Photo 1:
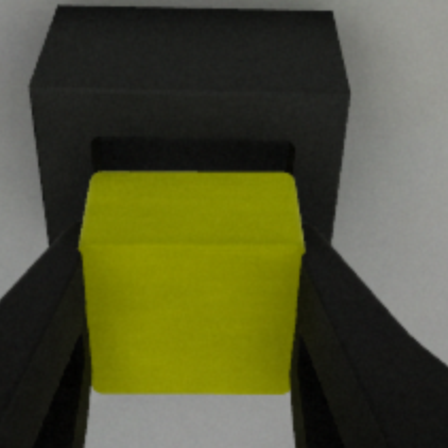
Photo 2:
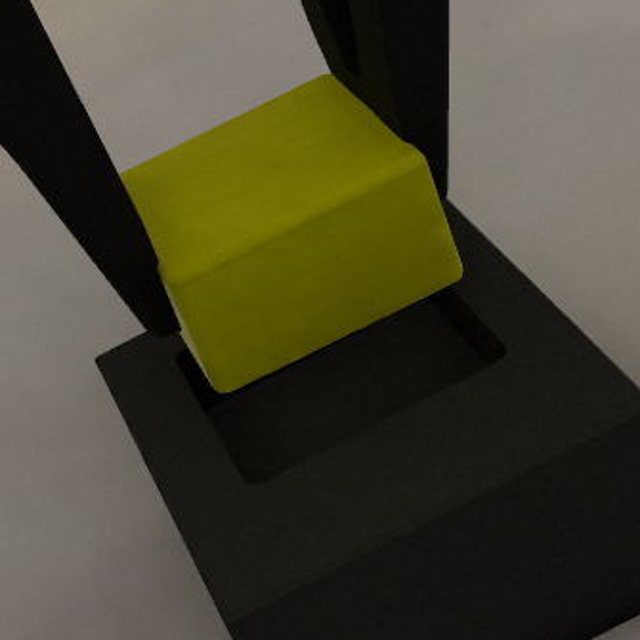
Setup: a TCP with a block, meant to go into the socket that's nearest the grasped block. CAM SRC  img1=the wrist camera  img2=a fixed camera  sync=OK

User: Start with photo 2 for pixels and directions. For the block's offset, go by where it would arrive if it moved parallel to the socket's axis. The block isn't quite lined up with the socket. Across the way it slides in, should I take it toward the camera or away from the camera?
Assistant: toward
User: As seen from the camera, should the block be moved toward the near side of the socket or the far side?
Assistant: near
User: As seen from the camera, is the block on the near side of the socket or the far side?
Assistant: far
